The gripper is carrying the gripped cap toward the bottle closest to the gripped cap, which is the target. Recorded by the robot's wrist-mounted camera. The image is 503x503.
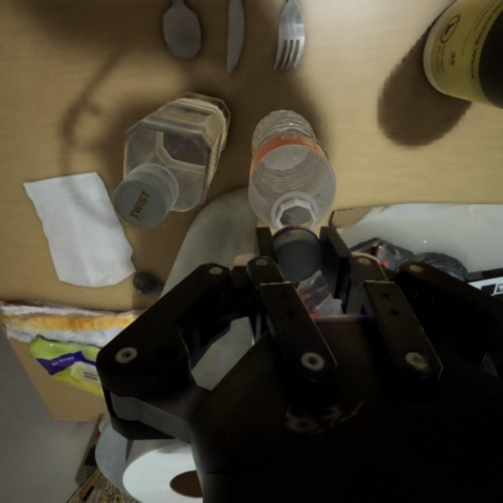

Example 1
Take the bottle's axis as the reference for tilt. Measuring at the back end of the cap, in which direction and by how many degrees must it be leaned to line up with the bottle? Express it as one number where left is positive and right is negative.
+6°
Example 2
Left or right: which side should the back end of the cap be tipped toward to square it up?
Left
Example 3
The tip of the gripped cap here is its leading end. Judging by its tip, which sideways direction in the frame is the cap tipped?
Left
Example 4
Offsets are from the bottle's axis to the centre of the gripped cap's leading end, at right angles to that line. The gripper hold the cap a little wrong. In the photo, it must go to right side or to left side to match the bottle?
Right side
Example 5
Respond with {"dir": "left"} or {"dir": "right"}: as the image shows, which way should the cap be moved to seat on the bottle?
{"dir": "right"}
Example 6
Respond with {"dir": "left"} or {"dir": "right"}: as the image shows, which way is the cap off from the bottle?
{"dir": "left"}
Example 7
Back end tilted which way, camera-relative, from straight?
Toward the camera.
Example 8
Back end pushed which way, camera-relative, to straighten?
Away from the camera.
